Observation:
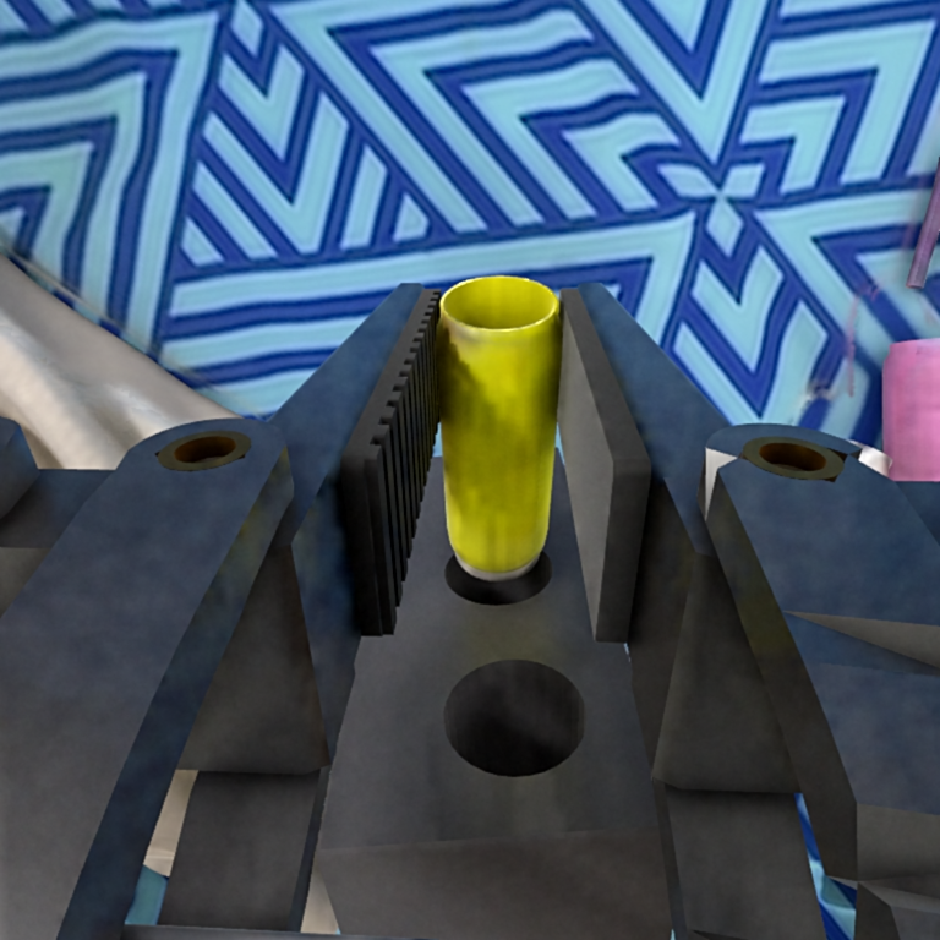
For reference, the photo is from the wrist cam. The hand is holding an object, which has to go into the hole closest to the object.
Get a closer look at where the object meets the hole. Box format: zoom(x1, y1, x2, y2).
zoom(150, 230, 700, 780)
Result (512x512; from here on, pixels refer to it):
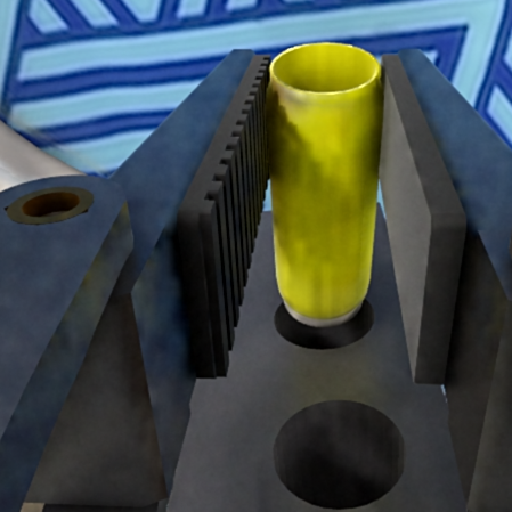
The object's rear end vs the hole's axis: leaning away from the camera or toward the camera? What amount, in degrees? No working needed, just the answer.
14° toward
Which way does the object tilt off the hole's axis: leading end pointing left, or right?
Left
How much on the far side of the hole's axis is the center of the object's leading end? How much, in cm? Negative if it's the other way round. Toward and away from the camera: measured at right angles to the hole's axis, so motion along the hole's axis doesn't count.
0.0
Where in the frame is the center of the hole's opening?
x=324, y=315
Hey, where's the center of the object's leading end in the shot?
x=322, y=295
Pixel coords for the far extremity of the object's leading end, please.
x=321, y=266
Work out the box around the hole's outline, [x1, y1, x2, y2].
[273, 286, 374, 349]
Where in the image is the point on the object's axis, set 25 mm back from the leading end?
x=323, y=214
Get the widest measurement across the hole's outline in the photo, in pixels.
101
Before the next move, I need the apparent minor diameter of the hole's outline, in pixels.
62
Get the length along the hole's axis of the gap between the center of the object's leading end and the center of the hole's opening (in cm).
0.6
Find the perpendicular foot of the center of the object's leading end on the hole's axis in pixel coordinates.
x=322, y=296
